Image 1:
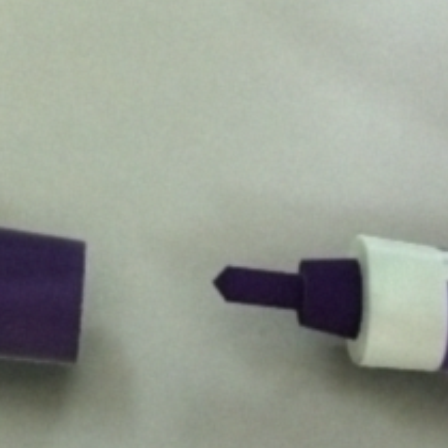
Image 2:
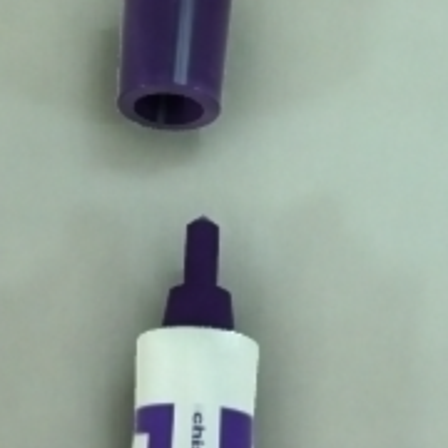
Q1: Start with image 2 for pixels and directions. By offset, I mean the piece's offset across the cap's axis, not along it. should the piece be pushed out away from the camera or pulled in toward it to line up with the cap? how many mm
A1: pushed out away from the camera, 1 mm
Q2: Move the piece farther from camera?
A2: Yes
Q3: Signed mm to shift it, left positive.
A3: 7 mm
